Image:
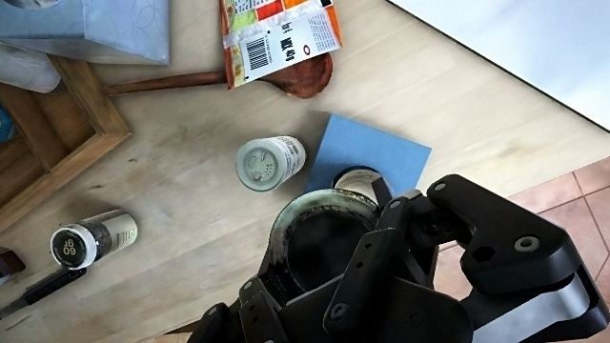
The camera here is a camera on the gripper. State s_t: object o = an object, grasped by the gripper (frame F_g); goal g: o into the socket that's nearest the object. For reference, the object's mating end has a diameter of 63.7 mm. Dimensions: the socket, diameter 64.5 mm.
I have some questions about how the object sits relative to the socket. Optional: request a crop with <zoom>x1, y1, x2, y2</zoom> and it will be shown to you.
<zoom>240, 90, 490, 340</zoom>
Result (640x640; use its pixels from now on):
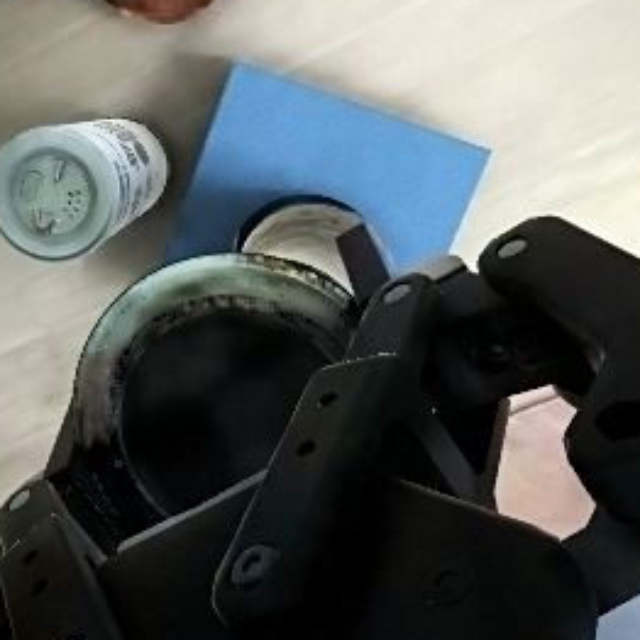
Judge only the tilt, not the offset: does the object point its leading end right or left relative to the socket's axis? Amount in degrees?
Right, 4°
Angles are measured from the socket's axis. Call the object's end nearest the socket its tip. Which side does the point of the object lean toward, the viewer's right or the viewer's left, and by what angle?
The viewer's right, 4°
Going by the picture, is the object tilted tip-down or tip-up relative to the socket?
tip-down
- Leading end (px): (314, 278)
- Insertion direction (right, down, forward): [0.17, -0.14, 0.98]
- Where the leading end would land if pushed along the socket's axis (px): (314, 273)
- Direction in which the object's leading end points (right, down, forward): [0.24, -0.06, 0.97]
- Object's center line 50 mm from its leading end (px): (304, 298)
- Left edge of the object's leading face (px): (236, 274)
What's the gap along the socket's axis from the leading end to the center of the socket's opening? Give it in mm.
Hard to tell from nearly end-on: roughly 0 to 29 mm. A side view would help.
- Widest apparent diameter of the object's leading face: 160 px
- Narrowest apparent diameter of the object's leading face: 151 px
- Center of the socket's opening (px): (306, 269)
